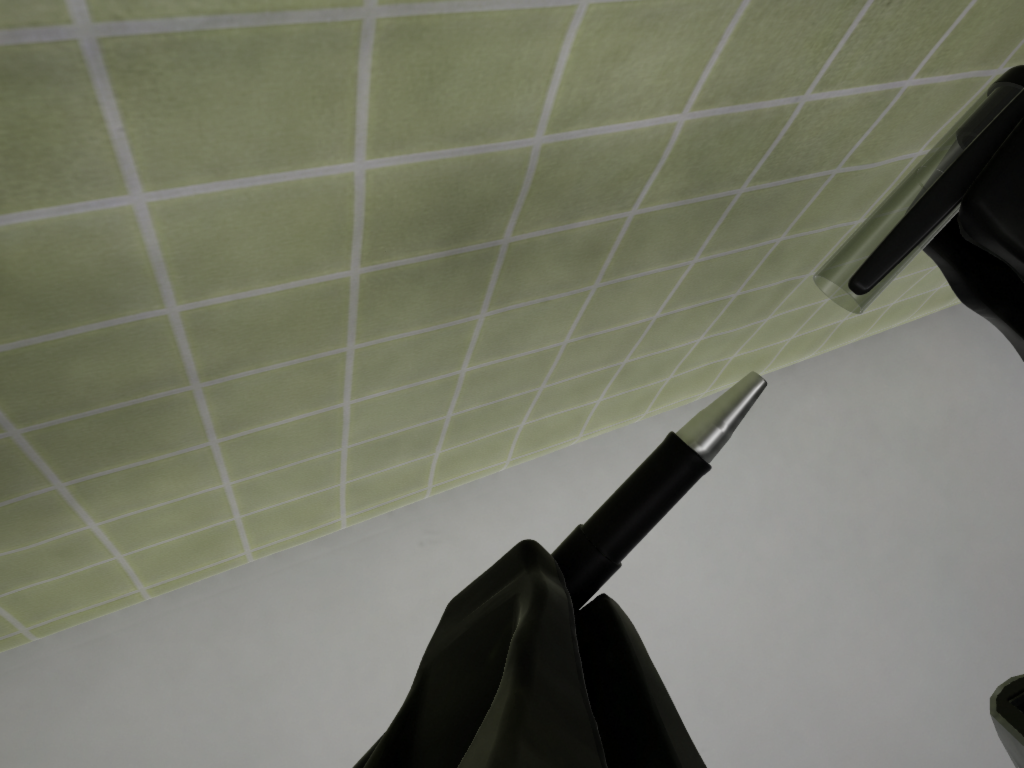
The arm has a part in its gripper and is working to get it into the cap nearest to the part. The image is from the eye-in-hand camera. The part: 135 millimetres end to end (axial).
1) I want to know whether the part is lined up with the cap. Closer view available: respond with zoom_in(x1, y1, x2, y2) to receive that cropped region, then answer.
zoom_in(590, 160, 960, 530)
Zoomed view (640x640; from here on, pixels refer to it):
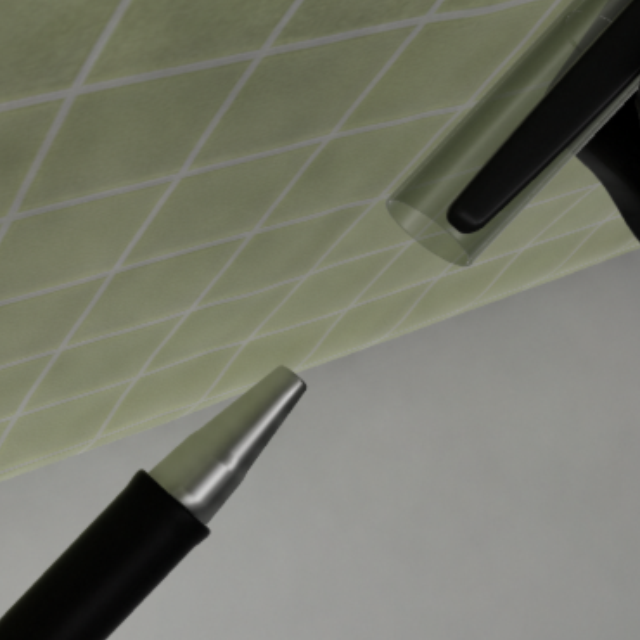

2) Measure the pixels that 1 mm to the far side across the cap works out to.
2.8

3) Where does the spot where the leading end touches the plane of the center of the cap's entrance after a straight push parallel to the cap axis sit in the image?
(443, 217)

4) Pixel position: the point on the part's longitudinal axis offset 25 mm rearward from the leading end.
(104, 575)

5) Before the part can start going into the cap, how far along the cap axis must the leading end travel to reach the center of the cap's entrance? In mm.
18.8 mm

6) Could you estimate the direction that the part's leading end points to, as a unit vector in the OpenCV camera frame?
[0.67, -0.74, -0.11]

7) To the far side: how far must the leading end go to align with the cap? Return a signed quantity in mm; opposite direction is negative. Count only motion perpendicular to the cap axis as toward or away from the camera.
7.5

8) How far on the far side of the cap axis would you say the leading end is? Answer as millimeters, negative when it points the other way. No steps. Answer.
-7.5

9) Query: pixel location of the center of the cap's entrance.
(427, 233)
